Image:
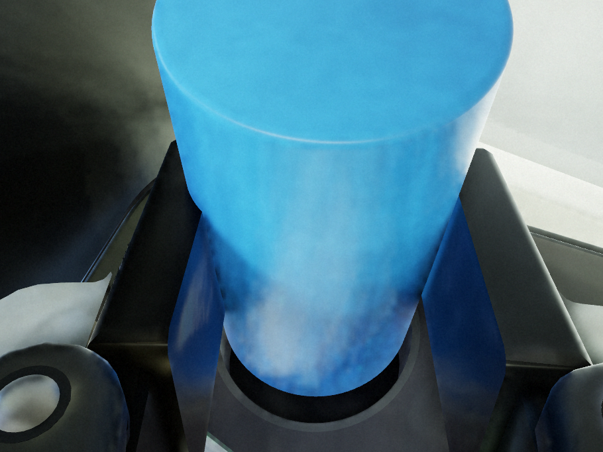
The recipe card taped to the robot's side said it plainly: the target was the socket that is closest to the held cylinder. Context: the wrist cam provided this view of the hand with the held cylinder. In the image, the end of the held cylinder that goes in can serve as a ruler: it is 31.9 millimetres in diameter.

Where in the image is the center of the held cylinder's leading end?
(315, 306)
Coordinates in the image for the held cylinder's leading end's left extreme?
(223, 302)
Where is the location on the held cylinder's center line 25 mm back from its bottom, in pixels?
(319, 228)
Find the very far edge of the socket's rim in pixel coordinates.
(317, 240)
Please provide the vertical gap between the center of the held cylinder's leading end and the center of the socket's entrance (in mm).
3.2 mm
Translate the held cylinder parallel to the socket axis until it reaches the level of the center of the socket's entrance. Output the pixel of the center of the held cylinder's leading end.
(315, 314)
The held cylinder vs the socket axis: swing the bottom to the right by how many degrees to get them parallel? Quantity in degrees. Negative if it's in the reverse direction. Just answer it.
1
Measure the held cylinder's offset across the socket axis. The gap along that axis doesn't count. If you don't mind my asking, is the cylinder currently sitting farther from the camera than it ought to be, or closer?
farther
